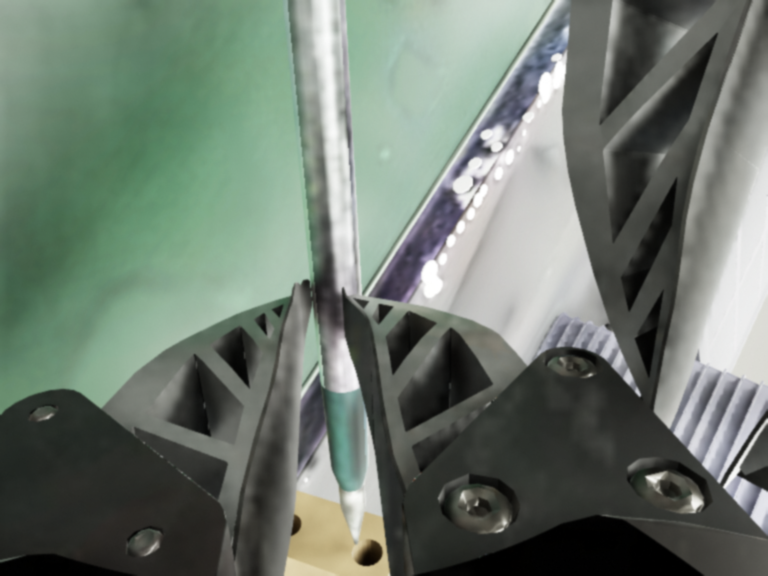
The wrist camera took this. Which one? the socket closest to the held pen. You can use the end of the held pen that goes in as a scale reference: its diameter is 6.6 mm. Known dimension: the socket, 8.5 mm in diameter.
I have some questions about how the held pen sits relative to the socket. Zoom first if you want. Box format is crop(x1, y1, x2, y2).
crop(270, 436, 410, 576)
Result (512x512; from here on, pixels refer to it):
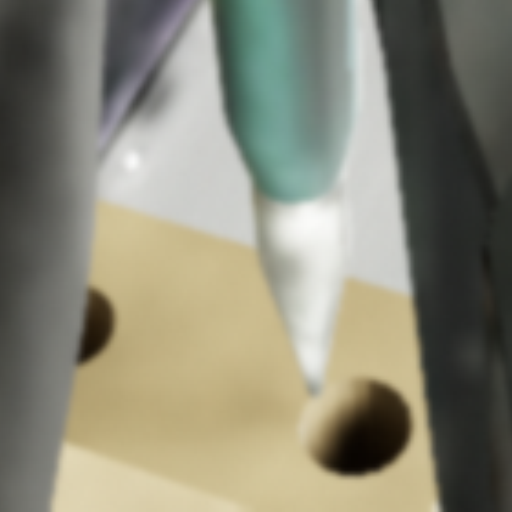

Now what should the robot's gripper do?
Move the held pen 2.9 mm right and 1.5 mm to the near side. Then slide it straight in.

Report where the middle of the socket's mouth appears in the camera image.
(355, 425)

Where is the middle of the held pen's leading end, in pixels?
(315, 392)

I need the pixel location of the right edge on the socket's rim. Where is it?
(412, 420)

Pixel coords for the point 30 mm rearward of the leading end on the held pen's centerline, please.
(291, 85)

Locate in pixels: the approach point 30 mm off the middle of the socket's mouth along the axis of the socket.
(342, 124)

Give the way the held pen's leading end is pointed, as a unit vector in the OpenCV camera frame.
[0.03, 0.90, 0.43]

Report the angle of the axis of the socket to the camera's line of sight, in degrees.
38.5 degrees

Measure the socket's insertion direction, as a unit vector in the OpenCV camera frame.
[0.02, 0.90, 0.44]

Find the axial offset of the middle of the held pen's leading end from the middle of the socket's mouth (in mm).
2.0 mm

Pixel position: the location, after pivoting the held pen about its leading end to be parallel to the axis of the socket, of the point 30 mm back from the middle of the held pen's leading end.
(297, 88)

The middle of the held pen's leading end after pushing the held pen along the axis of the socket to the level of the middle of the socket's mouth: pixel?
(316, 411)

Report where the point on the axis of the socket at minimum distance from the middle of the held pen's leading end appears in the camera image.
(355, 406)
